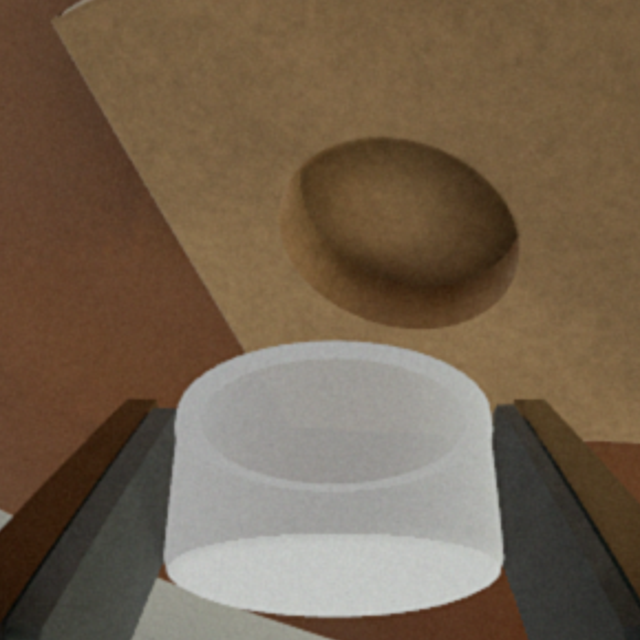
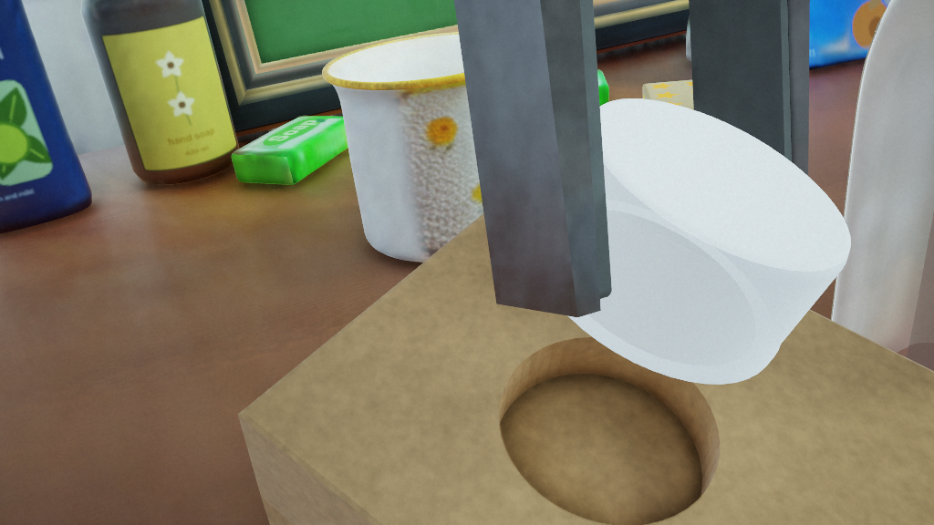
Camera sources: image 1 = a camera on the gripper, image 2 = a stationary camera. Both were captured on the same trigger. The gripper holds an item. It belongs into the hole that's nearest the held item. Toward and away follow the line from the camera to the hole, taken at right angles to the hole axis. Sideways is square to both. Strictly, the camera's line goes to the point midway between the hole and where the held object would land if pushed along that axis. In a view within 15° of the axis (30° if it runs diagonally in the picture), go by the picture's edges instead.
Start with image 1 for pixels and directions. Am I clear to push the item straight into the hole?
Not yet. Tilt the item's tail end 16° left, pivoting on its leading end. Then slide it straight in.
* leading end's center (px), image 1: [333, 433]
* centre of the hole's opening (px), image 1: [395, 244]
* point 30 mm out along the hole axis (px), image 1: [350, 384]
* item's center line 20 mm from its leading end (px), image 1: [333, 585]
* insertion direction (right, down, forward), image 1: [0.28, -0.79, 0.54]
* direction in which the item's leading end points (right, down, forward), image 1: [0.01, -0.86, 0.50]
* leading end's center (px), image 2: [652, 280]
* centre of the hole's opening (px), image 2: [608, 421]
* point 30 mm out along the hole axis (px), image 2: [641, 315]
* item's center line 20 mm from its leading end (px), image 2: [720, 174]
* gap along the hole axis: 38 mm
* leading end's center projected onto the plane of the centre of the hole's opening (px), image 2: [608, 422]
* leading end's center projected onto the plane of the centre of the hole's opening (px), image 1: [395, 244]
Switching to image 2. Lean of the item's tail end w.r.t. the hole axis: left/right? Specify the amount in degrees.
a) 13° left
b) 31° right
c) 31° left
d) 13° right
d
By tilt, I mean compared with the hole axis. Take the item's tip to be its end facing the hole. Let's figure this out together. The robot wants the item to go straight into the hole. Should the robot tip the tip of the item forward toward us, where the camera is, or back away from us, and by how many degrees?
Back away from us, 11 degrees.
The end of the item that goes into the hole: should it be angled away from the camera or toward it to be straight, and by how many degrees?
Away from the camera, 11°
